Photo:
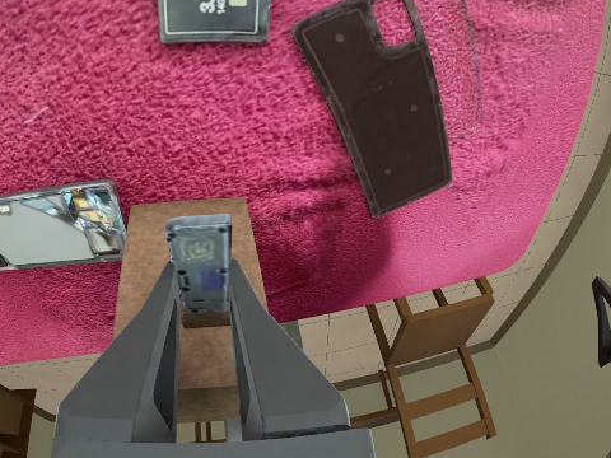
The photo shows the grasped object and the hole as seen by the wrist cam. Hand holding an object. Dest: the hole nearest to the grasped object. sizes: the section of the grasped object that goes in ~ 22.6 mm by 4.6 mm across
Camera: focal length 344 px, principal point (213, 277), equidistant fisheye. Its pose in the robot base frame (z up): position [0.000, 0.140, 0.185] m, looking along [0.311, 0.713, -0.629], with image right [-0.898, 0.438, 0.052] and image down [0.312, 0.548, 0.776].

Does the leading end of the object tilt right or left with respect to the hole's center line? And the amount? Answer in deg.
1° right
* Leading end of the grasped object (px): (206, 310)
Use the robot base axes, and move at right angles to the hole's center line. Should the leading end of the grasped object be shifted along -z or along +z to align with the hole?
+z
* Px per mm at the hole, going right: 2.0
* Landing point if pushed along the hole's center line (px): (207, 315)
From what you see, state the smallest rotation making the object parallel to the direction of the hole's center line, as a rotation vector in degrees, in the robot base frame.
[7, -3, -1]
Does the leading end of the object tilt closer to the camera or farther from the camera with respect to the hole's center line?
Farther
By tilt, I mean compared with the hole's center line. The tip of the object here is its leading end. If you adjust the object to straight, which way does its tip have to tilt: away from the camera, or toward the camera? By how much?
Toward the camera, 8 degrees
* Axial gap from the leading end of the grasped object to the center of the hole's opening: 4.9 mm
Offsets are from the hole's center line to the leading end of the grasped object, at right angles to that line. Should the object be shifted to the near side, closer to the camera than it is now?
Yes
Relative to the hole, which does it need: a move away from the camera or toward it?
toward
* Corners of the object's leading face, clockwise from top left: (188, 306), (225, 304), (226, 313), (188, 315)
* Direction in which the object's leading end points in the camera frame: [0.04, 0.51, 0.86]
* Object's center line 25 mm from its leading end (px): (203, 284)
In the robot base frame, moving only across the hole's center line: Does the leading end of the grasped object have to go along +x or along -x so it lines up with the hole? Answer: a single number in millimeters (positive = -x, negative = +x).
0.4
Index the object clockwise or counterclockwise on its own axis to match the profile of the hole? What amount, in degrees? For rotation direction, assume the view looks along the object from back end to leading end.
2° counterclockwise
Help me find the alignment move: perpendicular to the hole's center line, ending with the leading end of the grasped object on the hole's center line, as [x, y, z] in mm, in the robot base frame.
[-0.4, 0.2, 2.4]
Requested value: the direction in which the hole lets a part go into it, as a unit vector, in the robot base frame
[0.41, 0.91, 0.00]
